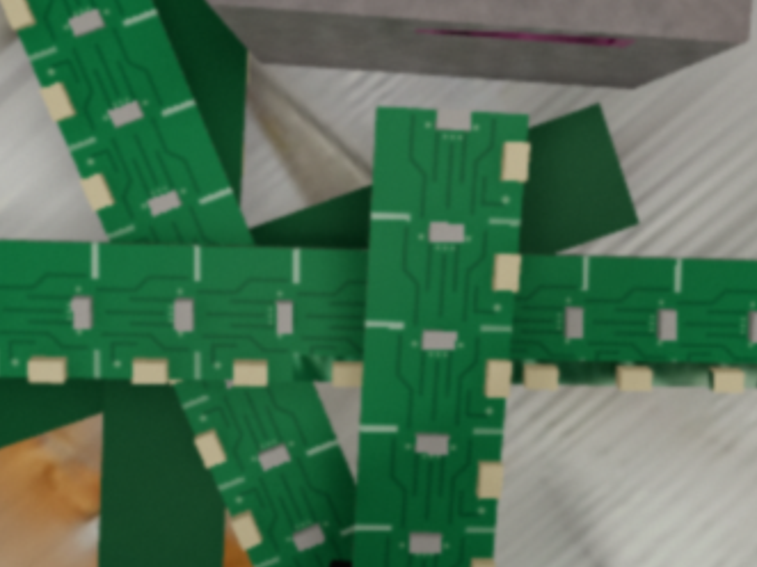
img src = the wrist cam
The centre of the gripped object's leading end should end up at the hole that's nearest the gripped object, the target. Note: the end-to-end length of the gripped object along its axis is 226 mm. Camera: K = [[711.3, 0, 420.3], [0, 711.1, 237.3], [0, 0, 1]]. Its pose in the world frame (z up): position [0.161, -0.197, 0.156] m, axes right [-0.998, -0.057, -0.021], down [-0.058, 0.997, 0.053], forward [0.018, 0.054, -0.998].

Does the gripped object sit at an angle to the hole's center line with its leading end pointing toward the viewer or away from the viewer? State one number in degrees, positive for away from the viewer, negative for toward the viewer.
-4

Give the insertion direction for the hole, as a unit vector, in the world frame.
[0.00, -1.00, 0.00]

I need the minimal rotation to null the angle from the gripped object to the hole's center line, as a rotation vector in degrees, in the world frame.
[4, 0, 0]

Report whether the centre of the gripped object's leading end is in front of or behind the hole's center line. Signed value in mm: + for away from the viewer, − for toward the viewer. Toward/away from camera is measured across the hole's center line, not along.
14.7

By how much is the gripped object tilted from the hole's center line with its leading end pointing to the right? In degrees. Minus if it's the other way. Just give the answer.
0

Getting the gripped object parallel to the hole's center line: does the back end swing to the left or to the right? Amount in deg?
0°
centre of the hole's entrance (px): (524, 36)
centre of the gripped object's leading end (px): (453, 109)
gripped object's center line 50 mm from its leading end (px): (438, 352)
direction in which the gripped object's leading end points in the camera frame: [0.06, -0.99, -0.13]

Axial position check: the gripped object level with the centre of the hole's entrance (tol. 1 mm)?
no
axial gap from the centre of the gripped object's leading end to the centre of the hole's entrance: 11.5 mm
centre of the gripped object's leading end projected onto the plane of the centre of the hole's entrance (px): (456, 50)
